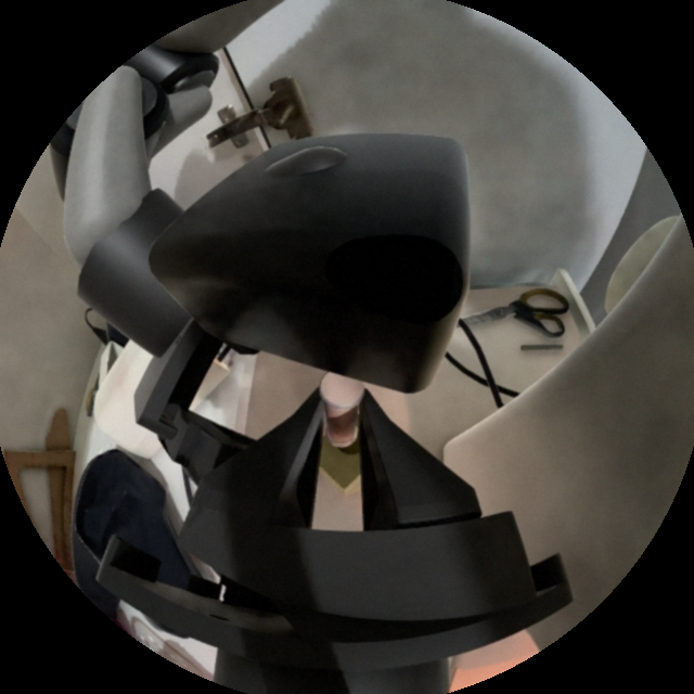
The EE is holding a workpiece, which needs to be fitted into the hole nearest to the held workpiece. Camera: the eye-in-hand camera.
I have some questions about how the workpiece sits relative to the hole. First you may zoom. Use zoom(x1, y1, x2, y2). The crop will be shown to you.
zoom(250, 350, 400, 500)
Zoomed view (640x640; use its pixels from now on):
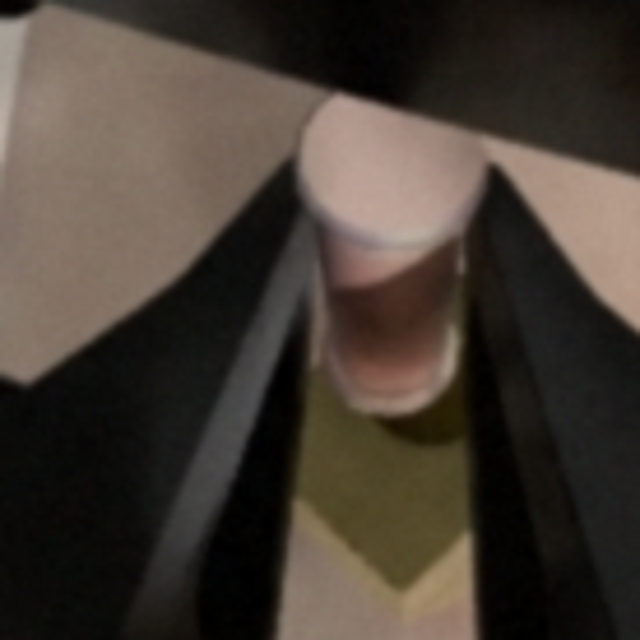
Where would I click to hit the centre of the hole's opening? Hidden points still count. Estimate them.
(429, 386)
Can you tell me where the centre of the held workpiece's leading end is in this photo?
(388, 353)
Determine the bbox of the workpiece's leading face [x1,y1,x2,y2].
[321, 292, 456, 416]
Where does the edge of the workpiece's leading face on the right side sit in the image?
(456, 355)
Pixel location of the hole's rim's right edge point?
(493, 387)
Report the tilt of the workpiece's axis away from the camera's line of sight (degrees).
21°
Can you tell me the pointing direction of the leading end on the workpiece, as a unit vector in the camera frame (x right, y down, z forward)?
[-0.02, 0.65, 0.76]
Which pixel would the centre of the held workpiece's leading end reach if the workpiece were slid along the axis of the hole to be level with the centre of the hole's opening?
(390, 412)
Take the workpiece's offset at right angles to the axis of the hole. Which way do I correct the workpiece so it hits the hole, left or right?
right
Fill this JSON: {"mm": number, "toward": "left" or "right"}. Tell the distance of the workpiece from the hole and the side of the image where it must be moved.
{"mm": 6.1, "toward": "right"}
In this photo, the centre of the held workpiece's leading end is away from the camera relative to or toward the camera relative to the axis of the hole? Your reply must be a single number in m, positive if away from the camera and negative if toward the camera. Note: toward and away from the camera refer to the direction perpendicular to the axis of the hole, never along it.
-0.0047
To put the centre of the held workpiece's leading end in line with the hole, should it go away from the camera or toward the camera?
away
